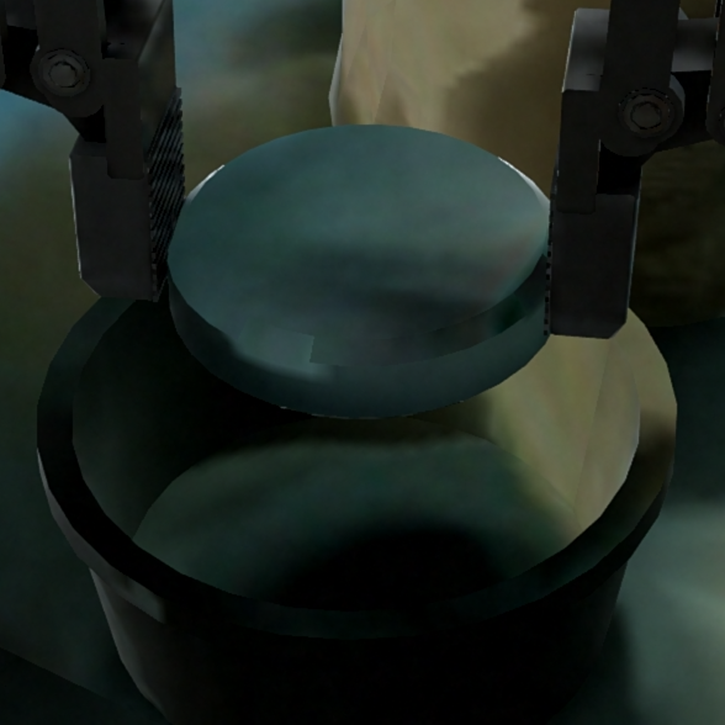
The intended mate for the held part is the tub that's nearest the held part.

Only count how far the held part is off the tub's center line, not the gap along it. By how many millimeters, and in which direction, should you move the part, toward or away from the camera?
7.6 mm toward the camera
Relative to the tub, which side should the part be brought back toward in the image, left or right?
Left
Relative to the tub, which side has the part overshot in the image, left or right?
Right
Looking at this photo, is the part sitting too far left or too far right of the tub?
It's sitting too far right.
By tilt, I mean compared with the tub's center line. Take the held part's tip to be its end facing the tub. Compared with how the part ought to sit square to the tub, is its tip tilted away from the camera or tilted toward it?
Toward it
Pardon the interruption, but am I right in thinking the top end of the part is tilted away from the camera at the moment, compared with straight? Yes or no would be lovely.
Yes
